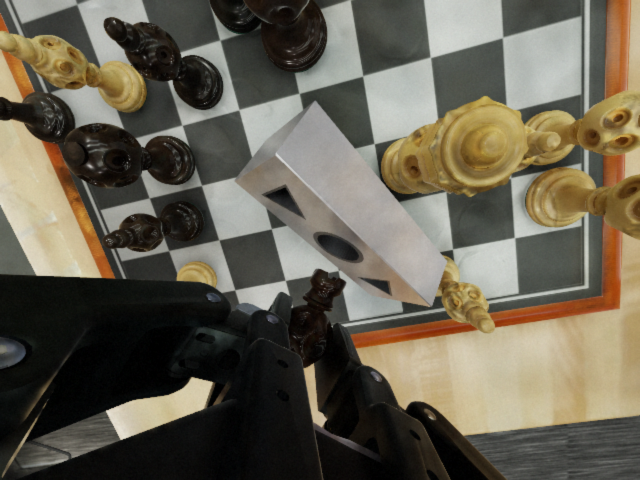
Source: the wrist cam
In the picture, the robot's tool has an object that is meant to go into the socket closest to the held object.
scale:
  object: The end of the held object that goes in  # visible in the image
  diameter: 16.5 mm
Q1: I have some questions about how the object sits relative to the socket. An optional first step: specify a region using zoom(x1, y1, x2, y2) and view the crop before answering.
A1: zoom(240, 210, 420, 390)
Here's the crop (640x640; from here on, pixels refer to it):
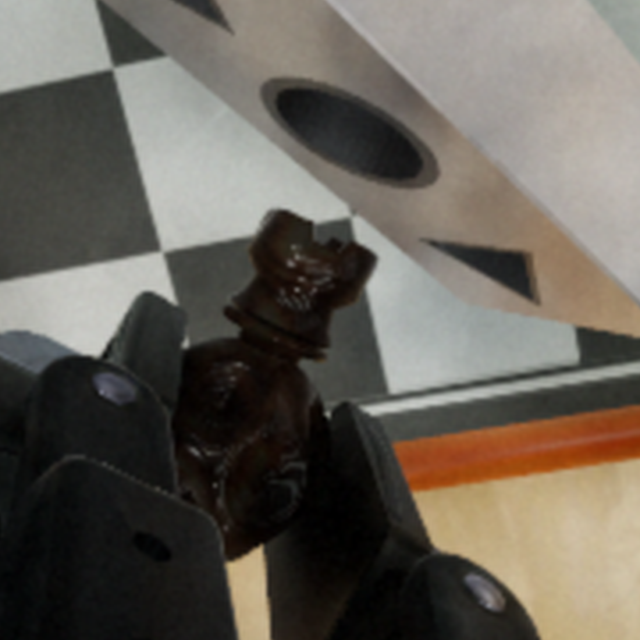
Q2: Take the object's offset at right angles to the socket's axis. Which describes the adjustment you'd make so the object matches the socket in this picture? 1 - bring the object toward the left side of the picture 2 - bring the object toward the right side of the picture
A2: 1
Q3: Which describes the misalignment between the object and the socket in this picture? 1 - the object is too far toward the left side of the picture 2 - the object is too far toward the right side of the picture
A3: 2
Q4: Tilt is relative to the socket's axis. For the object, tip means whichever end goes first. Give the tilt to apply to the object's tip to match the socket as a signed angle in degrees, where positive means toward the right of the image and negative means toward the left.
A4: +3.0°
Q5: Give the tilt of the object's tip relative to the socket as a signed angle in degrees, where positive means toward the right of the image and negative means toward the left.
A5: -3.0°
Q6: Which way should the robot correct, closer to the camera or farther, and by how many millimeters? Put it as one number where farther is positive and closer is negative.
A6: -2 mm
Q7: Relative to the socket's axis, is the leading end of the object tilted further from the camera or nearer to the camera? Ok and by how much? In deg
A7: Nearer, 11.1°
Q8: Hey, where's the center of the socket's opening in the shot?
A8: (347, 135)
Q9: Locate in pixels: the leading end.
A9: (324, 229)
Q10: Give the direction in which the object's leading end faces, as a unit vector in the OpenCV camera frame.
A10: [0.42, -0.89, 0.18]
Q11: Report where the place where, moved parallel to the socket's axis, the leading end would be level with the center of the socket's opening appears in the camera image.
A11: (365, 151)
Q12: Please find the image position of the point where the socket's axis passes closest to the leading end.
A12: (305, 214)
